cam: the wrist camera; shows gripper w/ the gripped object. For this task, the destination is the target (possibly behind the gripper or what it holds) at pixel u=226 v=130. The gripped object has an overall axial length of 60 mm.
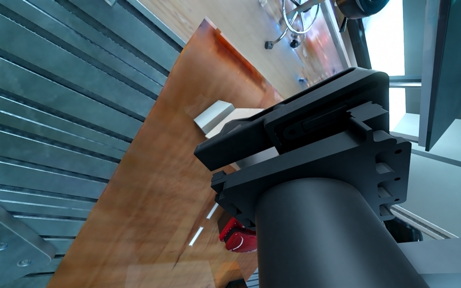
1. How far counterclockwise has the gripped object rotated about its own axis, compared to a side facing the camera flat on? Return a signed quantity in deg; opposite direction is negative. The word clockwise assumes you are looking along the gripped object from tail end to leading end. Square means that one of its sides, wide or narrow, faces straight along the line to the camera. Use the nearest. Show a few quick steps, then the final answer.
Across its leading end, its midline runs from (217, 151) to (246, 124)
Square to the camera, that would run from (224, 155) to (240, 118)
So it's rolled about 28° clockwise
Answer: -28

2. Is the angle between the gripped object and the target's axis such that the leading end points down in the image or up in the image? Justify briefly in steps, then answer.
Leading end at (232, 137)
10 mm back along its center line: (235, 138)
If it were straight, that would be at (235, 139)
The difference has a component of 0.9 px up in the image
At about 0.67 px/mm, that's 0.9 / 0.67 = 1.3 mm
Its tail end leans asin(1.3 / 10) = 7° that way, so its leading end points down in the image
Answer: Down

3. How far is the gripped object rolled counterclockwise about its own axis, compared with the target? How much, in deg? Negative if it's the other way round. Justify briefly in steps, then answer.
Across its leading end, its midline runs from (217, 151) to (246, 124)
Matched to the target, that would run from (217, 150) to (246, 124)
So it's rolled about 1° counterclockwise
Answer: 1
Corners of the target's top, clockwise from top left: (200, 128), (232, 103), (248, 132), (222, 154)
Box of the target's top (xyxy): [200, 103, 248, 154]
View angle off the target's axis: 29°

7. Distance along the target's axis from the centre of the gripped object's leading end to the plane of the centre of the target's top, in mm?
Unclear from this far: probably 6 to 29 mm. A closer look would help.
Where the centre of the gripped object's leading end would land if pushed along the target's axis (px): (226, 132)
